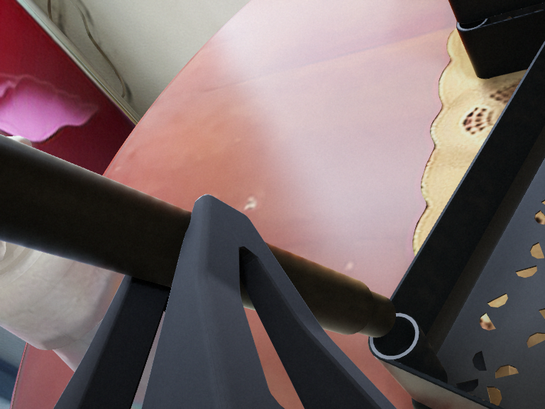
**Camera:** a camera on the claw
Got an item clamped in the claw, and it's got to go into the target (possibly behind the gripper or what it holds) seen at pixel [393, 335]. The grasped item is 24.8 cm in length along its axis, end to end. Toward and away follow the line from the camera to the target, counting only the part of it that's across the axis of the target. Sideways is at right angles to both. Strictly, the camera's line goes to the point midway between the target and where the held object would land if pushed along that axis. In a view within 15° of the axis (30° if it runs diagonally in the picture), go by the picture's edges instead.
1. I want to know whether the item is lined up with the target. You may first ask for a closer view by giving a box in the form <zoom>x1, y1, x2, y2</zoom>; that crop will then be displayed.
<zoom>280, 200, 480, 400</zoom>
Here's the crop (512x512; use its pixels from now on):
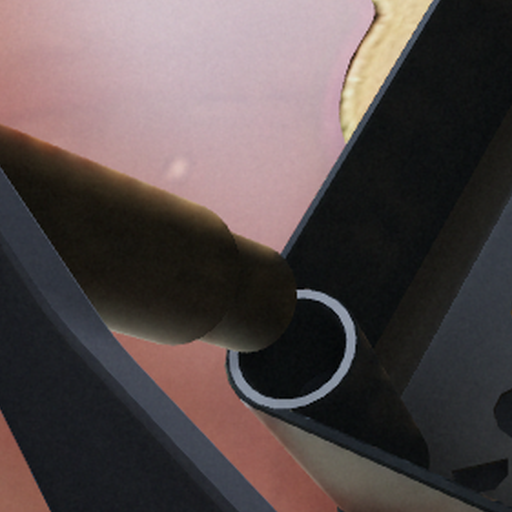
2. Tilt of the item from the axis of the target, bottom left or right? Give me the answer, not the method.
Right
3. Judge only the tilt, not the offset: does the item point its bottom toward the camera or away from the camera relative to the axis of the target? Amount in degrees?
Away, 12°
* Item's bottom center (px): (249, 297)
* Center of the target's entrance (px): (291, 348)
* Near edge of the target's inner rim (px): (319, 386)
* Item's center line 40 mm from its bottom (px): (65, 235)
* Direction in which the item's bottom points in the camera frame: [0.61, 0.30, 0.73]
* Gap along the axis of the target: 13.4 mm
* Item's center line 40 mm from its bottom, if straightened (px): (114, 112)
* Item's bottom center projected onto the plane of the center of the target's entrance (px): (287, 350)
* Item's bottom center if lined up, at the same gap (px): (253, 296)
